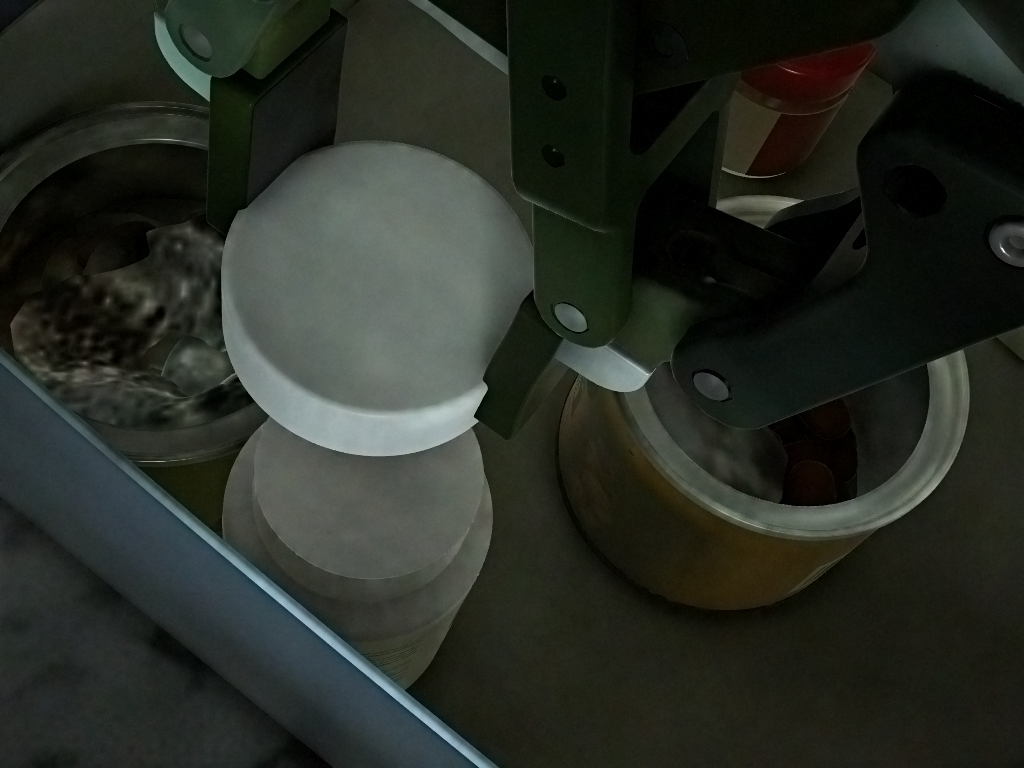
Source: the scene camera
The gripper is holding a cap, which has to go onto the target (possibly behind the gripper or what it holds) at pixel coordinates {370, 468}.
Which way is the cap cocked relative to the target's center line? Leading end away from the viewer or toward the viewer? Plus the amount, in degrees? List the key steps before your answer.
If it were straight, the cap would be seen about 28° from end-on
It's seen about 27° from end-on
Its tail end leans 28 - 27 = 1° toward the viewer, so its leading end points away from the viewer
Answer: away, 1°
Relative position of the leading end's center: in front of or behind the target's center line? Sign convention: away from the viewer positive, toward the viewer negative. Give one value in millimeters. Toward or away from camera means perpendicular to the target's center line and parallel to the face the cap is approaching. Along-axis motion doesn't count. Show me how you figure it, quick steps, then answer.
Leading end at [374, 318], target at [370, 468]
Gap along the axis ≈ 36.1 mm
Pushed straight on, it lands at [356, 409]
Its miss has a component of 54.5 px away from the viewer
Scale that way ≈ 5.15 px/mm
Offset = 54.5 / 5.15 = 10.6 mm
Answer: 10.6
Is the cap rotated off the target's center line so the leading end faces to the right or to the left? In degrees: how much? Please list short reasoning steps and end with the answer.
Leading end at [374, 318]
10 mm back along its center line: [380, 288]
If it were straight, that would be at [381, 287]
The difference has a component of 0.0 px to the right
At about 6.67 px/mm, that's 0.0 / 6.67 = 0.0 mm
Its tail end leans asin(0.0 / 10) = 0° that way
Answer: 0°
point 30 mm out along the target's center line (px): [387, 400]
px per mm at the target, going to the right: 5.6
